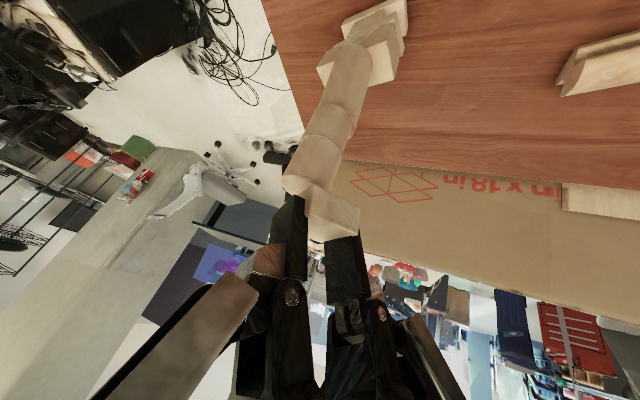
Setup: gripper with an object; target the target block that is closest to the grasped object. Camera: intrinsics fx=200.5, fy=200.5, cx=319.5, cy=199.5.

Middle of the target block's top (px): (303, 190)
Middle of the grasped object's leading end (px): (320, 204)
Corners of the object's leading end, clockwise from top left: (283, 201), (314, 183), (360, 207), (325, 220)
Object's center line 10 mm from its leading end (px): (317, 222)
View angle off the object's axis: 64°
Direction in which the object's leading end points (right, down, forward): [0.16, -0.87, 0.46]
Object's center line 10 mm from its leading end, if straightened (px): (314, 221)
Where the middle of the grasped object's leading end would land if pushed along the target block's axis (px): (325, 192)
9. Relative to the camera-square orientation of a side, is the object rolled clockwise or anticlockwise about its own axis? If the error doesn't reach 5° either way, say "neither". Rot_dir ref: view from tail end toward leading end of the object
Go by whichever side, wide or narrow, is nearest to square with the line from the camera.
Clockwise
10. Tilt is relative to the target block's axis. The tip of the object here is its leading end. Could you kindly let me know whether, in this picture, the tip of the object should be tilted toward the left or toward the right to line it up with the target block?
The tip should be tilted toward the right.
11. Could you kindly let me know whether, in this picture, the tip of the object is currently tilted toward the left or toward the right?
The tip is tilted toward the left.
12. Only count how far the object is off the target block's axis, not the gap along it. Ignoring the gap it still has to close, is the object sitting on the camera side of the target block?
Yes
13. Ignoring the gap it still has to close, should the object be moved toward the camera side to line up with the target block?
No
